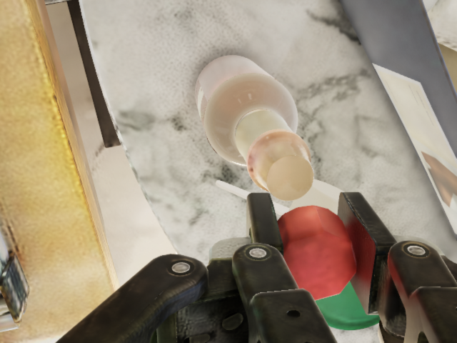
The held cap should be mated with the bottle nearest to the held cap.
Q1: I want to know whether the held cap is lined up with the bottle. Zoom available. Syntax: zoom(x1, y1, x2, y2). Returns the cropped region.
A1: zoom(180, 100, 390, 310)
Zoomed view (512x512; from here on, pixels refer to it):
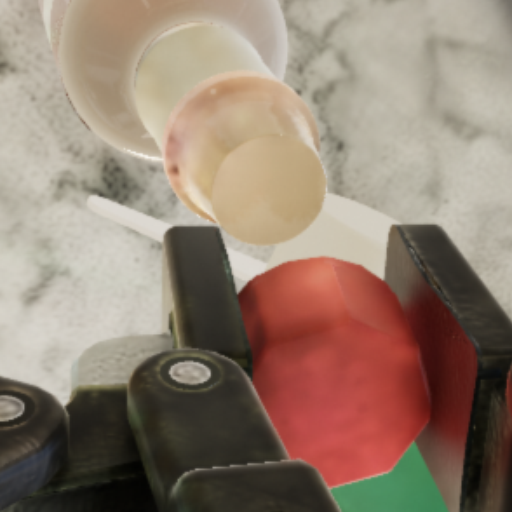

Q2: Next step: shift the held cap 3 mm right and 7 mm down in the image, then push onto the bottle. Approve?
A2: Not yet. That move goes the wrong way. Swing the held cap's rear end 5° right and 7° up in the image, pivoting on its leading end. Move the held cap 3 mm right and 7 mm up in the image. Then guide it straight on.

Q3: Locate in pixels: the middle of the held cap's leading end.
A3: [309, 339]

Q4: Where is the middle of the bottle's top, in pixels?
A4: [269, 191]

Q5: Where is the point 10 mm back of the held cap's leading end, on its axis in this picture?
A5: [324, 387]

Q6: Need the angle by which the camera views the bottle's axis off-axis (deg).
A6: 24°

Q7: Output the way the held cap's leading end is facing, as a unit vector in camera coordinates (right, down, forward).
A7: [-0.04, -0.45, 0.89]

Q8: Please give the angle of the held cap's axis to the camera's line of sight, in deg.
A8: 36°

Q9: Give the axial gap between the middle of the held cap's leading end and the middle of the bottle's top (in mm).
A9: 35 mm

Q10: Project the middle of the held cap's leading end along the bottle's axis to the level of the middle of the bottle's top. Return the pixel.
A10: [250, 236]

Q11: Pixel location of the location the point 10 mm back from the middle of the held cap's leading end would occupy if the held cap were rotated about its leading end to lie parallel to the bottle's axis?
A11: [331, 377]

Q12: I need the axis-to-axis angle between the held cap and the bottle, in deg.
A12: 9°

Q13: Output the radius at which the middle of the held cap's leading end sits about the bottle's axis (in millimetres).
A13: 8 mm
